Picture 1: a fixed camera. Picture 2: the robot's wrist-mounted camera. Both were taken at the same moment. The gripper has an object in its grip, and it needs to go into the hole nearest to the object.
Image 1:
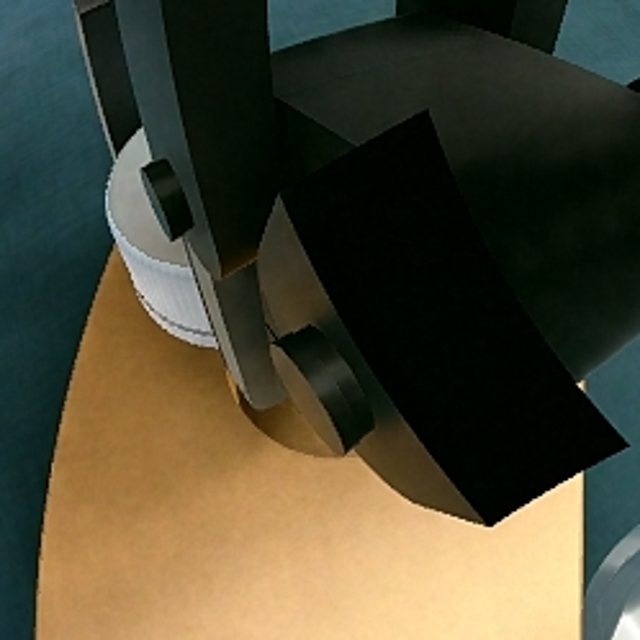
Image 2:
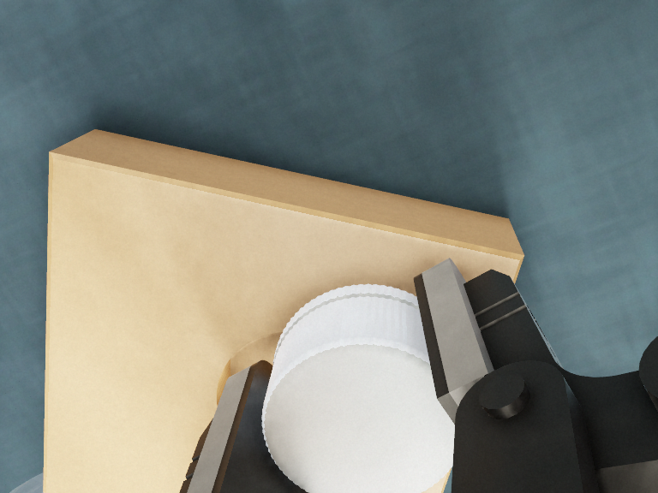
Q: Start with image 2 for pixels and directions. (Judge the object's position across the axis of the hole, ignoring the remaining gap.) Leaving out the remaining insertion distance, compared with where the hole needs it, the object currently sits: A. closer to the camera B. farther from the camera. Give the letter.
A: A
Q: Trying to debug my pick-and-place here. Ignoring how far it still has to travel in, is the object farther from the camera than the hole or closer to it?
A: Closer
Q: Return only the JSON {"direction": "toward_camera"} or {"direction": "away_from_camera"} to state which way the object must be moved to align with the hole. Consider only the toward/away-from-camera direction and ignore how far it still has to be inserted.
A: {"direction": "away_from_camera"}
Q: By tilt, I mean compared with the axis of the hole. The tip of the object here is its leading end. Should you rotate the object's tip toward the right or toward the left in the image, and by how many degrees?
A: Toward the right, 4°
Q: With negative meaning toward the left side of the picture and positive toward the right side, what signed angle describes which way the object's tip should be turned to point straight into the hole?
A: +4°
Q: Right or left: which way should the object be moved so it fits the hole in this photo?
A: left
